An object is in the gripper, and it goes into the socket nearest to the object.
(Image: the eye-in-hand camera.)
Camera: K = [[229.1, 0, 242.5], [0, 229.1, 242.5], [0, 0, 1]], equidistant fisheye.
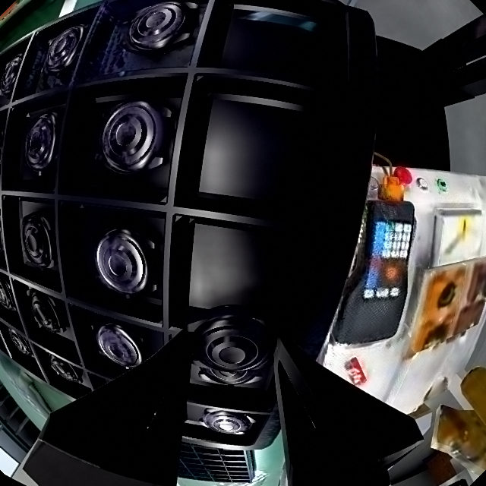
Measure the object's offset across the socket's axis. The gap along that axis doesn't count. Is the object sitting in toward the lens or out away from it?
out
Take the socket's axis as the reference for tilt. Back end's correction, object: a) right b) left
b
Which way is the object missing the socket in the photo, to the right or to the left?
It's missing it to the left.
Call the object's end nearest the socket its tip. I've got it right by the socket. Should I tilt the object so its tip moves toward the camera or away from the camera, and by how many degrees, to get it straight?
Tip away from the camera, 8°
